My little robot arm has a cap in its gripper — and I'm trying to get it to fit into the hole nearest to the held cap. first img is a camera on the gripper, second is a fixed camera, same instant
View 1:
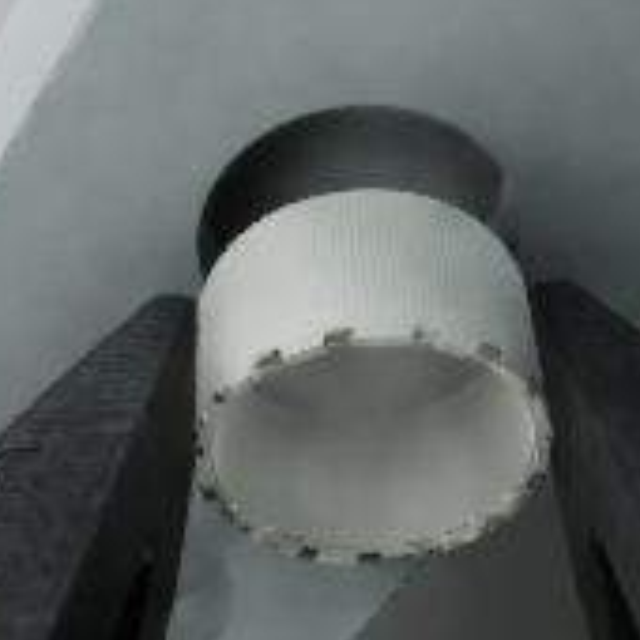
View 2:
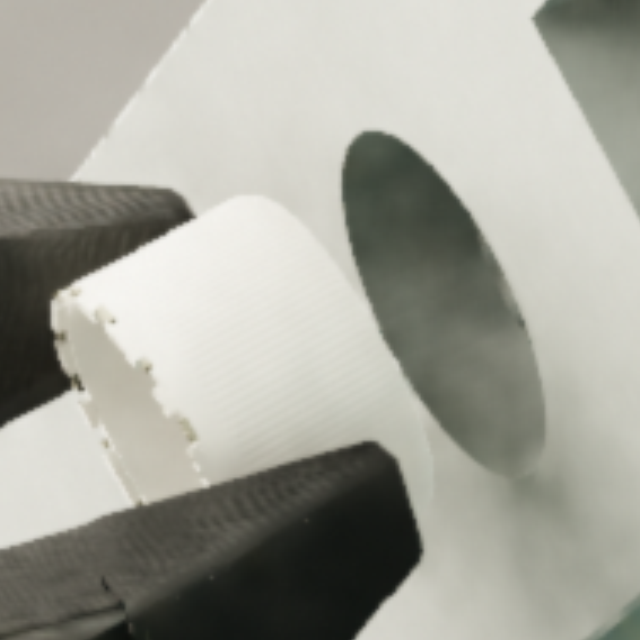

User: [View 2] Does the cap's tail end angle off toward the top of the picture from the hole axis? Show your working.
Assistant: Leading end at [342, 348]
10 mm back along its center line: [236, 408]
If it were straight, that would be at [235, 399]
The difference has a component of 8.7 px toward the bottom of the picture
At about 12.45 px/mm, that's 8.7 / 12.45 = 0.7 mm
Its tail end leans asin(0.7 / 10) = 4° that way, so its leading end points toward the top of the picture
So: no
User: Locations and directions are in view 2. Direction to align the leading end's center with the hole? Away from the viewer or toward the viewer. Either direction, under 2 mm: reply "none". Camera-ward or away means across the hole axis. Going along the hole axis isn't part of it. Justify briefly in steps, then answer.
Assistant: View 2: leading end at [342, 348], hole at [442, 305]
View 1: leading end at [361, 304], hole at [359, 242]
Let g be the gap along the axis, d the offset away from view 2's camera, and s the offset downward in view 2
s ≈ -0.3 mm
In view 2 it looks 8.8 mm out along the axis: 0.94 g + 0.35 d = 8.8
In view 1 it looks -0.5 mm across the axis (right is positive): -0.71 d + 0.71 s = -0.5
Solving: g = 9.2 mm, d = 0.4 mm
So: none
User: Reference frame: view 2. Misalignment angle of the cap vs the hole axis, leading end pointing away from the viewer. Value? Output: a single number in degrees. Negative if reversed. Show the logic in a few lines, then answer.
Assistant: If it were straight, the cap would be seen about 70° from end-on
It's seen about 76° from end-on
Its tail end leans 76 - 70 = 6° away from the viewer, so its leading end points toward the viewer
So: -6
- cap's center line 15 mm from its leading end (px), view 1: [372, 429]
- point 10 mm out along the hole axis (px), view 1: [367, 308]
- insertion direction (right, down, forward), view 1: [-0.05, -0.56, 0.83]
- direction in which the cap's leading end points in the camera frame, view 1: [-0.04, -0.66, 0.75]
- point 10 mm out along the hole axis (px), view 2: [337, 354]
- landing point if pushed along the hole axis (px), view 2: [439, 302]
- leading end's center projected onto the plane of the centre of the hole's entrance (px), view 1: [354, 244]
